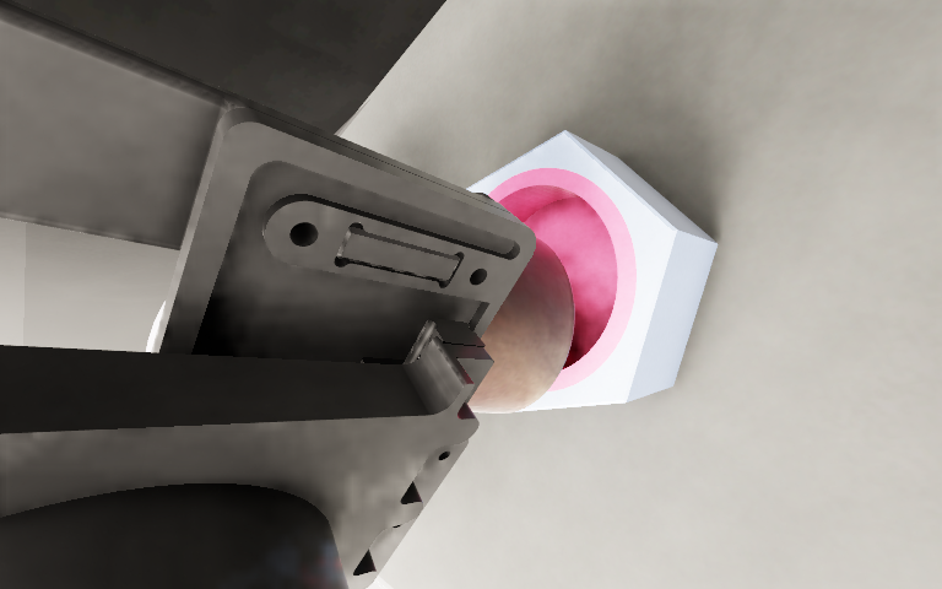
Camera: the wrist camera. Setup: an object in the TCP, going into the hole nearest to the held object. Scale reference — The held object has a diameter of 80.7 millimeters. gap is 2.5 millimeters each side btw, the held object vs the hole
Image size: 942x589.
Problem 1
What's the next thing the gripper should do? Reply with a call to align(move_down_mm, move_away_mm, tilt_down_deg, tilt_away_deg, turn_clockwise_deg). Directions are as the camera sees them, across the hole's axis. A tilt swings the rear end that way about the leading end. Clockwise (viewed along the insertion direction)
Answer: align(-18.9, -7.7, 8, -6, 0)

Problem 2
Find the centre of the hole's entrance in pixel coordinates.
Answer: (528, 279)

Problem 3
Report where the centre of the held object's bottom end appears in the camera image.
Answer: (502, 321)

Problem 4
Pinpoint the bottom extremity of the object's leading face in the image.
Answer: (492, 411)

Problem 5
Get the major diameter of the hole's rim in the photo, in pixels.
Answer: 190 px

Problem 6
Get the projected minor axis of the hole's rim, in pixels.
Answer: 153 px

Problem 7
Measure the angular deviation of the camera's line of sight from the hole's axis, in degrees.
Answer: 37.1°

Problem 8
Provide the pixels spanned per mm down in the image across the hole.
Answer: 2.2

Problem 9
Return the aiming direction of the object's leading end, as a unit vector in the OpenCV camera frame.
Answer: [0.76, 0.16, 0.63]

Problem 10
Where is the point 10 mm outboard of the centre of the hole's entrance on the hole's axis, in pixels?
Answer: (514, 279)

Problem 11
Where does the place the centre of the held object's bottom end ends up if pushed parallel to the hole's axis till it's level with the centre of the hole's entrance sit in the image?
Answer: (515, 320)
